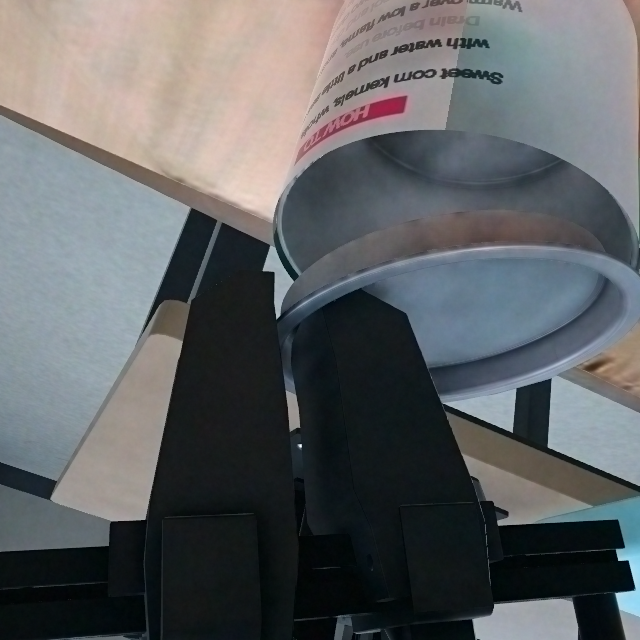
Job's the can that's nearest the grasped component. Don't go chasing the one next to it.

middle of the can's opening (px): [447, 255]
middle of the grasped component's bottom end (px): [438, 300]
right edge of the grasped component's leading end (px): [601, 280]
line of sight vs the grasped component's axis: 65 deg
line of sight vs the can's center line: 53 deg
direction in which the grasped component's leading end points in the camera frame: [-0.09, -0.90, 0.42]
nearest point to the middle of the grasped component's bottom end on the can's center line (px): [440, 300]
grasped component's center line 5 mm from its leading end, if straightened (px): [434, 323]
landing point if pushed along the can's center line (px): [445, 255]
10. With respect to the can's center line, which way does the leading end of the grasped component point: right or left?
left
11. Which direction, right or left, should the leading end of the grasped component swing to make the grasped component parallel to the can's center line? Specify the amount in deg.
right, 17 deg
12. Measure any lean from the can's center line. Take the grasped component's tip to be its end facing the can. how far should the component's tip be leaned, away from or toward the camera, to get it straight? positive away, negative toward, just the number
+7°
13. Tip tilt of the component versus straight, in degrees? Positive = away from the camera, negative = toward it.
-7°
